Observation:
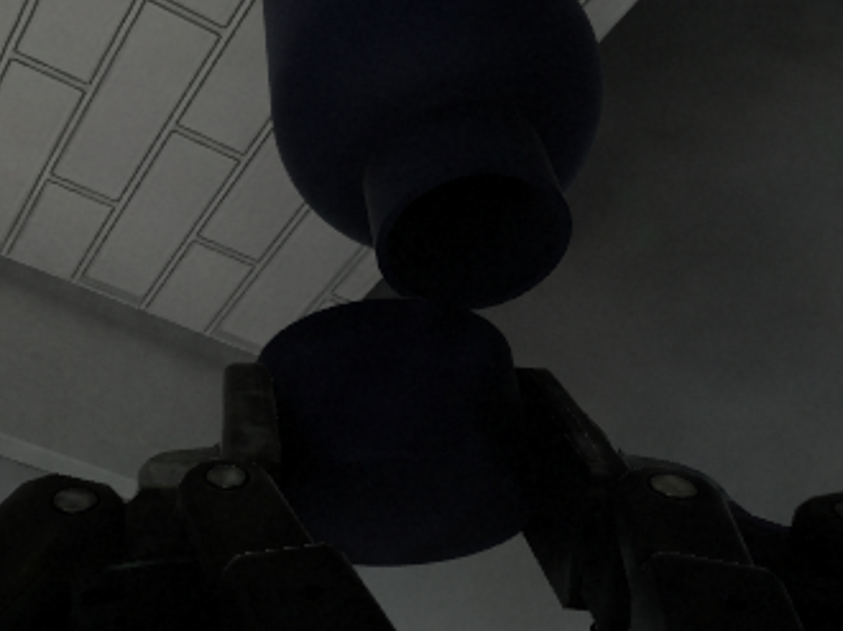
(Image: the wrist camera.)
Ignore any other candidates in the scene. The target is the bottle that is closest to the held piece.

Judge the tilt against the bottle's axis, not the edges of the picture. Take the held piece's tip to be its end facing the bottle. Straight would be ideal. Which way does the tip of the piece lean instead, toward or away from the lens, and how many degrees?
Toward the lens, 11°

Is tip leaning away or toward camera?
toward

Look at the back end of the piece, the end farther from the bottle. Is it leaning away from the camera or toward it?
Away

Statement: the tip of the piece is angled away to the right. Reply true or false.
true

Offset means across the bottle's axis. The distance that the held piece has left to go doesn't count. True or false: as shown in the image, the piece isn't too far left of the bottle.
False

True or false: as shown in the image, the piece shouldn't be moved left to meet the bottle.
True
